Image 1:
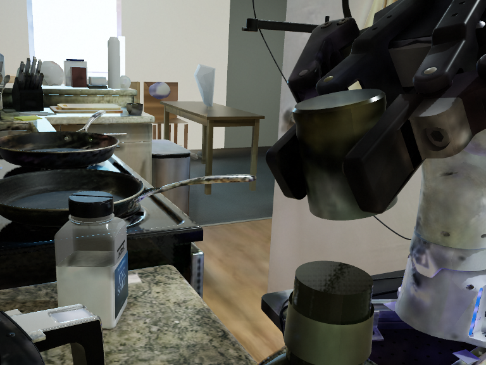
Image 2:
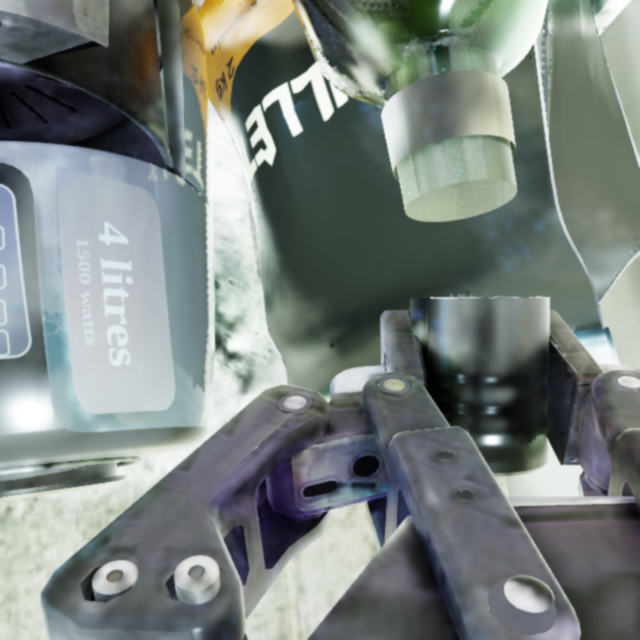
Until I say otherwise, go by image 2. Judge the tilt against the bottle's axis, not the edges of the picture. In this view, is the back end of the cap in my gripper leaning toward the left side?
Yes
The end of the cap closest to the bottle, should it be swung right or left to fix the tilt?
It should be swung left.
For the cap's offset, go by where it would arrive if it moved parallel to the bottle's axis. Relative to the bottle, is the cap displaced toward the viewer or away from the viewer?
Toward the viewer
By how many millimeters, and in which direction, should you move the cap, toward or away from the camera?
8 mm away from the camera
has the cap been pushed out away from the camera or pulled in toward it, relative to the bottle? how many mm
pulled in toward the camera, 8 mm
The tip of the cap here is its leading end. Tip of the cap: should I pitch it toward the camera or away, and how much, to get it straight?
Away, 11°
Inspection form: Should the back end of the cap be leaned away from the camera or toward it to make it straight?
The back end should be leaned 11° toward the camera.
